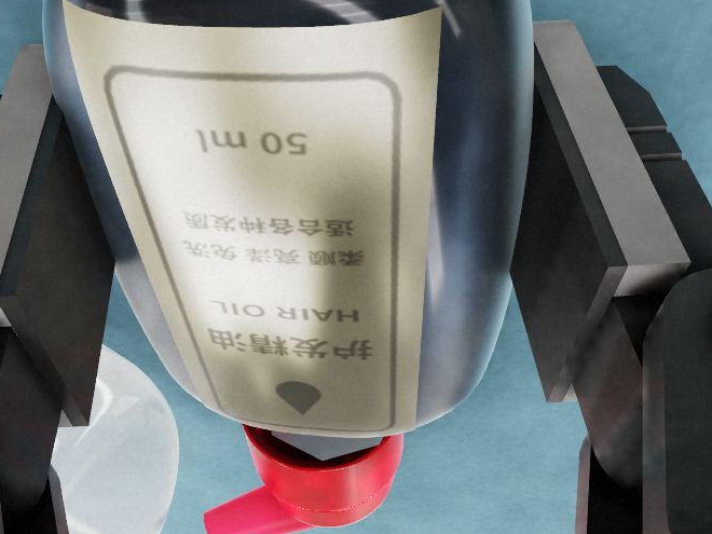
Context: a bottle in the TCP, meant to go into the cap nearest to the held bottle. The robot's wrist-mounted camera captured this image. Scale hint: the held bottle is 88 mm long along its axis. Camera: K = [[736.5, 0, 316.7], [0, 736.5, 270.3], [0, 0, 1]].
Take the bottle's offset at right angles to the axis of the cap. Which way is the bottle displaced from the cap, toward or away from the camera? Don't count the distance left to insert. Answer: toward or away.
toward

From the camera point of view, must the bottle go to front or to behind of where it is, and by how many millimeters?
To behind, 4.6 mm

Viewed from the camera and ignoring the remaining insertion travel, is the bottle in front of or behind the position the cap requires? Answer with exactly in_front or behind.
in_front

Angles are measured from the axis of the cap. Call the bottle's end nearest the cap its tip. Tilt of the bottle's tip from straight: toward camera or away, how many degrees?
Away, 5°

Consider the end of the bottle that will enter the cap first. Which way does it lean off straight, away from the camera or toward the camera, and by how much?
Away from the camera, 5°

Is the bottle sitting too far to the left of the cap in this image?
No

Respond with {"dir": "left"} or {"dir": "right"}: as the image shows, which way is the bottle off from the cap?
{"dir": "right"}
